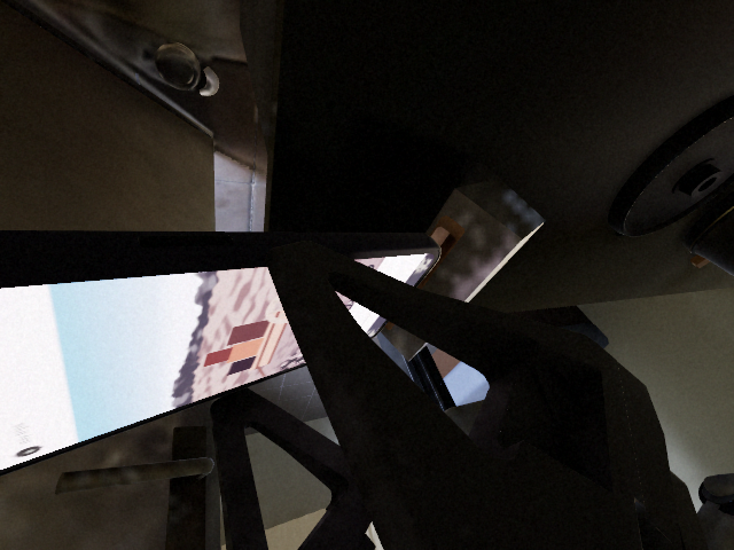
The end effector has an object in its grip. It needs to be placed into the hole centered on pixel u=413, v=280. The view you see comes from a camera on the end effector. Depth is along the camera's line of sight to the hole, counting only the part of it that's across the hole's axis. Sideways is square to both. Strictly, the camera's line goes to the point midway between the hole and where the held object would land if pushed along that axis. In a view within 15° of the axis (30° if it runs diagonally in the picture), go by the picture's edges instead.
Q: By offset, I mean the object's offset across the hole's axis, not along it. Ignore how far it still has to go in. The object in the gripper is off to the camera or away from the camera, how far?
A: To the camera, 12 mm.
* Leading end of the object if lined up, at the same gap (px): [384, 297]
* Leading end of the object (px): [401, 293]
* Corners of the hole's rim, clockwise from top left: [439, 224], [457, 238], [392, 324], [380, 311]
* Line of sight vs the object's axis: 40 degrees
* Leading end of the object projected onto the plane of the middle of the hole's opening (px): [429, 276]
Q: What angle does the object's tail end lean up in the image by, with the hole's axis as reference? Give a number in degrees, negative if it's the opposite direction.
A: 12
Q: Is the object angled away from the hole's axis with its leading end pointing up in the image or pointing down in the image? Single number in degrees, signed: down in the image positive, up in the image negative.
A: 12
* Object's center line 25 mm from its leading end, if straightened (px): [372, 312]
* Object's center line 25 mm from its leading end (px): [368, 301]
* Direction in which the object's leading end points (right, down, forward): [0.71, -0.10, 0.70]
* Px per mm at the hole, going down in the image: 1.6
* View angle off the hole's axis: 38 degrees
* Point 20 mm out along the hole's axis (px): [395, 291]
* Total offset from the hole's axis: 13 mm
